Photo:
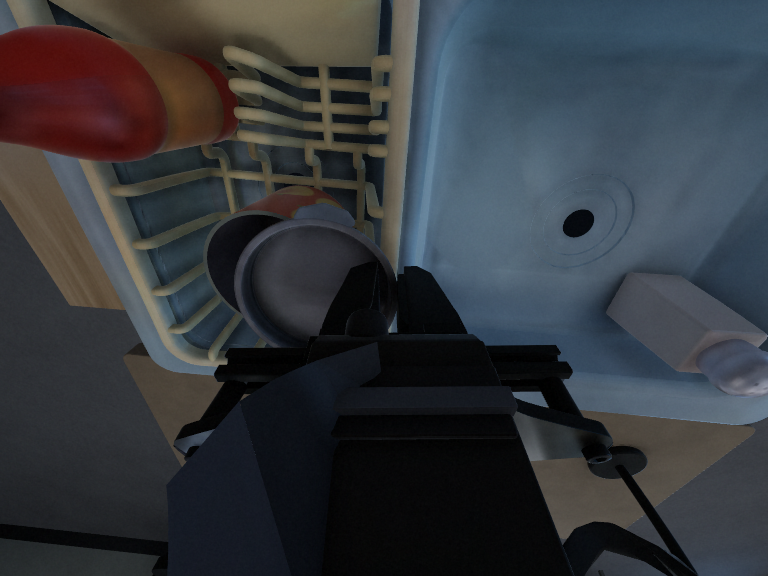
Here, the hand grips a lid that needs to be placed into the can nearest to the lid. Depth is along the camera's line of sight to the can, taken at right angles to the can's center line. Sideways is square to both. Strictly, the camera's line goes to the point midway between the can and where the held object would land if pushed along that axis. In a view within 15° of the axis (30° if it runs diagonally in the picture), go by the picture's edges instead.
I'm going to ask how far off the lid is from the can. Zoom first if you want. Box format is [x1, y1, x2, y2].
[130, 130, 510, 510]
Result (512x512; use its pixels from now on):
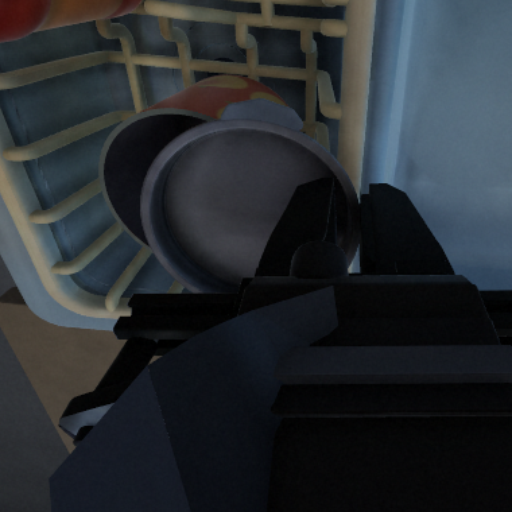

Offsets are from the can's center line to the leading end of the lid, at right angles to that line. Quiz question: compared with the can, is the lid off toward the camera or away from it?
Toward it

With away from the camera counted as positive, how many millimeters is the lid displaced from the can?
-15.9 mm

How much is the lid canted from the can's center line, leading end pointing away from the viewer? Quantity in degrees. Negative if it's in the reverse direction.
7

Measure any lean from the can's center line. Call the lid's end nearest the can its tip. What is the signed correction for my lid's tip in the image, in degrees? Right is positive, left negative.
2°

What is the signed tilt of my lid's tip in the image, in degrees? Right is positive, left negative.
-2°

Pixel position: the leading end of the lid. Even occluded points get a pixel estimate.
[257, 214]

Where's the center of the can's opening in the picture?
[191, 199]

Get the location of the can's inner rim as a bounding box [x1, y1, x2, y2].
[104, 112, 277, 266]

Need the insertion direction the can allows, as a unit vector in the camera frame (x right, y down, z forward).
[0.07, -0.51, 0.85]

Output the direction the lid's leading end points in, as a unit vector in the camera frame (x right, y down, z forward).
[-0.03, -0.44, 0.90]

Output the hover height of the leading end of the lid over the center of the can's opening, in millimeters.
9.8 mm

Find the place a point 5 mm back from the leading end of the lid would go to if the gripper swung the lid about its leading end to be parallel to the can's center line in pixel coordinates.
[253, 223]

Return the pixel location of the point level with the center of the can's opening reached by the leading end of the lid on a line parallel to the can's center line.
[265, 200]
